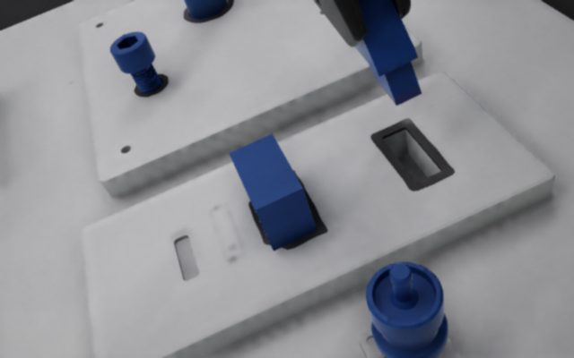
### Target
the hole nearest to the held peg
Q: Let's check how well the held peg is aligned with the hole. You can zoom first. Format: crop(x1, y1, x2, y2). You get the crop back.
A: crop(270, 0, 530, 260)
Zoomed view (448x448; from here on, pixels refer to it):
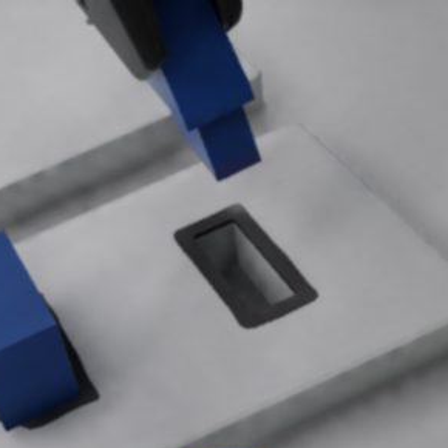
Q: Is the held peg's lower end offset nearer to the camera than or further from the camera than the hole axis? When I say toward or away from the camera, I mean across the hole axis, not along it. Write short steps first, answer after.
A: Bottom at (218, 146), hole at (242, 263)
Gap along the axis ≈ 16.6 mm
Pushed straight in, it lands at (227, 226)
Its miss has a component of 38.4 px further from the camera
Scale that way ≈ 4.54 px/mm
Offset = 38.4 / 4.54 = 8.5 mm
Answer: Further
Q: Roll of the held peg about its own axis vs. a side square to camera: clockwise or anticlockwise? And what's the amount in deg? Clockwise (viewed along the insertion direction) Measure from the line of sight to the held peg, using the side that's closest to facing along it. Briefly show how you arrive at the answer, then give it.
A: Across its bottom, its midline runs from (197, 156) to (238, 136)
Square to the camera, that would run from (196, 154) to (239, 137)
So it's rolled about 10° anticlockwise
Answer: 10° anticlockwise
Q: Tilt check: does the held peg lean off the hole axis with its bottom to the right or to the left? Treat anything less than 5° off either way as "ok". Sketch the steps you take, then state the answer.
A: Bottom at (218, 146)
20 mm back along its center line: (171, 24)
If it were straight, that would be at (204, 28)
The difference has a component of 32.7 px to the left
At about 7.69 px/mm, that's 32.7 / 7.69 = 4.3 mm
Its top leans asin(4.3 / 20) = 12° that way, so its bottom points to the right
Answer: Right
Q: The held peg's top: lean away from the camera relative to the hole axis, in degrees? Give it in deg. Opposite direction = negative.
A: 10
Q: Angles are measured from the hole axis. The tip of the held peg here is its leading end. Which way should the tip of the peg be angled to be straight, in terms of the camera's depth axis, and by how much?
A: Away from the camera, 10°
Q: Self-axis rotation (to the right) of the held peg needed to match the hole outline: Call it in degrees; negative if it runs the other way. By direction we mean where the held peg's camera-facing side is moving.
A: 6
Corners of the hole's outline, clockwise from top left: (191, 236), (233, 217), (298, 293), (252, 314)
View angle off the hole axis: 43°
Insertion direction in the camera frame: [0.24, 0.65, 0.72]
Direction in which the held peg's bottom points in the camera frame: [0.42, 0.73, 0.54]
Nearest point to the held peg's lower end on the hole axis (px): (234, 182)
